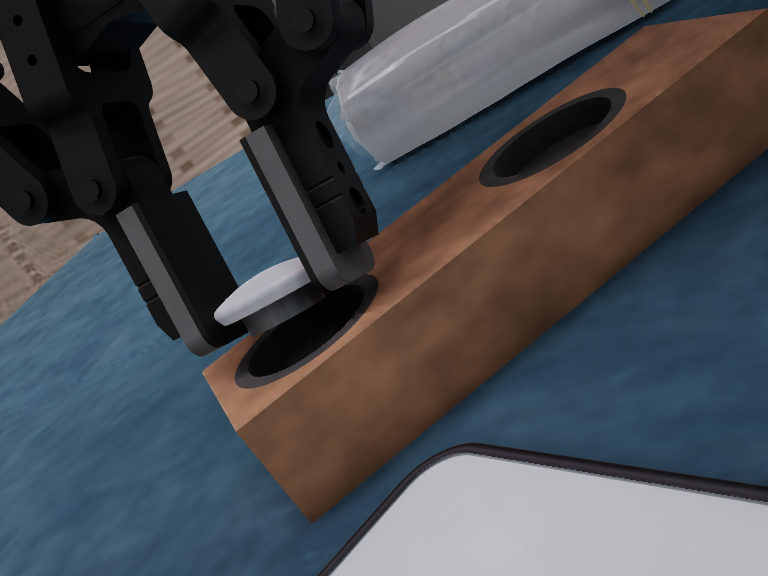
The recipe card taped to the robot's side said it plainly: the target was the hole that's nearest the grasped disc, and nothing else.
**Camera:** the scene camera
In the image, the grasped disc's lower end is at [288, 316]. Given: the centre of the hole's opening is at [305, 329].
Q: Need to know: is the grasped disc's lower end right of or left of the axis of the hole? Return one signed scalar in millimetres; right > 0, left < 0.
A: -1.3

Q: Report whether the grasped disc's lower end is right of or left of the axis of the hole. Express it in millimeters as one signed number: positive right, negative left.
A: -1.3

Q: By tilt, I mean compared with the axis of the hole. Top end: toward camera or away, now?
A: away

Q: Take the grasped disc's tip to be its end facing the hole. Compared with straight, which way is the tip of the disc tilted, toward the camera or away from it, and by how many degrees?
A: Toward the camera, 13°

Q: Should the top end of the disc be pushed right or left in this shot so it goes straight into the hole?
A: Left.

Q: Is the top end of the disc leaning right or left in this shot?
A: Right.

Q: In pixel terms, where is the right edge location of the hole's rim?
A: [362, 286]

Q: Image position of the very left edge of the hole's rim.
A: [248, 372]

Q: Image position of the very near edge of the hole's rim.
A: [319, 347]

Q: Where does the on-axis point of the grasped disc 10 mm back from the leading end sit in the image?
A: [267, 277]

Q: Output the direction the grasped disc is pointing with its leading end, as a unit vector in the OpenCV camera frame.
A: [0.47, 0.88, 0.08]

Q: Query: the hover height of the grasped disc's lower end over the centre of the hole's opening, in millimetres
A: 5.3

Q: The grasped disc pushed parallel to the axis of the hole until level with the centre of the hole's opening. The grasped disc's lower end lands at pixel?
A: [302, 334]
